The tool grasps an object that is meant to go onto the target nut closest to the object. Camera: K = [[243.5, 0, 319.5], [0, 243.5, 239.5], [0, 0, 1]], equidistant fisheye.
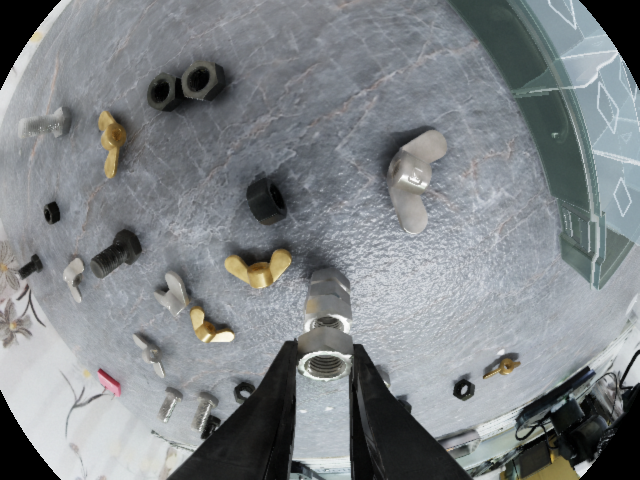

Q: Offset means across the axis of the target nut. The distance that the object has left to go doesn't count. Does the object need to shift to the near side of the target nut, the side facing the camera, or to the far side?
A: far

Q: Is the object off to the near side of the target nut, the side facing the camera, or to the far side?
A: near

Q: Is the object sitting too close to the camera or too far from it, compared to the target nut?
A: Too close
